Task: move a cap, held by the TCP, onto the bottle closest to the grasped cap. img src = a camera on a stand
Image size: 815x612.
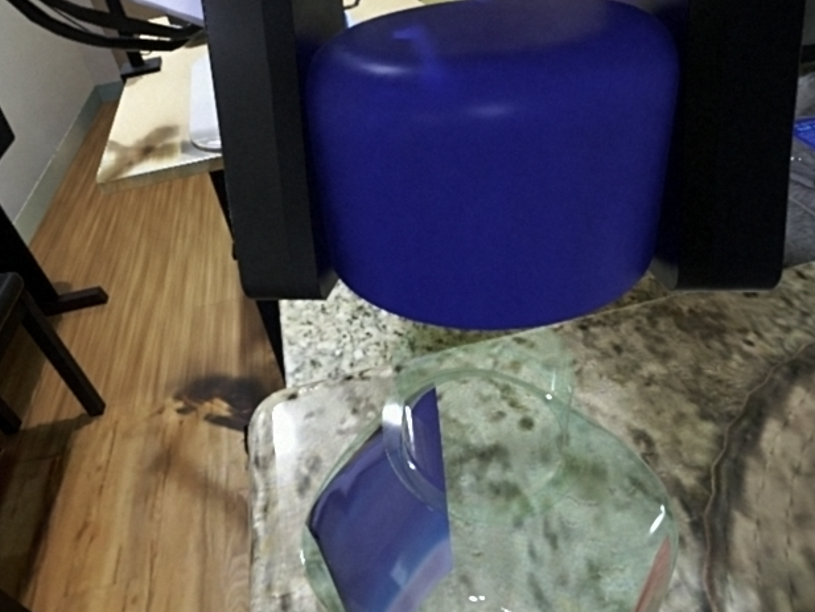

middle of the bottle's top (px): (480, 362)
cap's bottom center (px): (481, 229)
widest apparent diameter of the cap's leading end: 324 px
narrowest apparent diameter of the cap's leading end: 169 px
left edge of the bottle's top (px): (392, 360)
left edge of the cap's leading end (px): (331, 232)
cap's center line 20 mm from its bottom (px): (478, 21)
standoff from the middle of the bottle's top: 29.4 mm
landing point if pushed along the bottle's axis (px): (483, 406)

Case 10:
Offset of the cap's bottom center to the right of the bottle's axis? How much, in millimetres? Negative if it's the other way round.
0.3

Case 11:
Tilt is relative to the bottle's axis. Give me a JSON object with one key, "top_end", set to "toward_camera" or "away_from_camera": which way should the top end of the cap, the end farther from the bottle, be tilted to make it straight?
{"top_end": "toward_camera"}

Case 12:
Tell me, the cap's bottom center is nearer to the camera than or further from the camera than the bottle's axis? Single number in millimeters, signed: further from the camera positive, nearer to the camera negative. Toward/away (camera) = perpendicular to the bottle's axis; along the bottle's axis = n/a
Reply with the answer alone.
-7.3

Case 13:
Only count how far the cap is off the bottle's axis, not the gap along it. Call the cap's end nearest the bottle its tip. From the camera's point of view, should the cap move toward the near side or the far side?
Toward the far side.
